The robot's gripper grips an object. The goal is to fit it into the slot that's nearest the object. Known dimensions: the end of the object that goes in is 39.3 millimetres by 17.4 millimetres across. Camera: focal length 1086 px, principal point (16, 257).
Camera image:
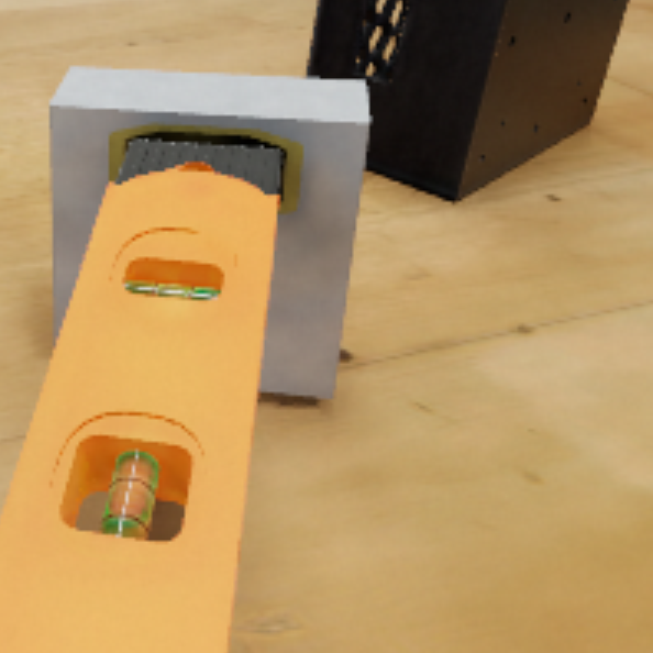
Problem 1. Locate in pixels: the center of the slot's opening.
(202, 170)
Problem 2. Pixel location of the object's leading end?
(205, 155)
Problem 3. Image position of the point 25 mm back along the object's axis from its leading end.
(193, 210)
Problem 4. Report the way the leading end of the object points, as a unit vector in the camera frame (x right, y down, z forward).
[0.25, -0.62, 0.75]
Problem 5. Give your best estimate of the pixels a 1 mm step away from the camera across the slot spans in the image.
3.4
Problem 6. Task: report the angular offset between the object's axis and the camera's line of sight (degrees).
33.6
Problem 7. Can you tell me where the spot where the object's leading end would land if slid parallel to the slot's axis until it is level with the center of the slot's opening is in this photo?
(206, 149)
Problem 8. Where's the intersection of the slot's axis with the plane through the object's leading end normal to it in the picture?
(201, 176)
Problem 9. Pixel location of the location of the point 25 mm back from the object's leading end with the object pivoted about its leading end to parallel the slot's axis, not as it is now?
(196, 196)
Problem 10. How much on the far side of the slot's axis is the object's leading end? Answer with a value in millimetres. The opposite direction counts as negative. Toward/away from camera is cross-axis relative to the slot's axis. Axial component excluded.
-6.0
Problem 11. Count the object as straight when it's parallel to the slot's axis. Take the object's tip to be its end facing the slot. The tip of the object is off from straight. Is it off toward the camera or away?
toward
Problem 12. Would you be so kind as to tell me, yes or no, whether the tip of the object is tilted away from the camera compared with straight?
No
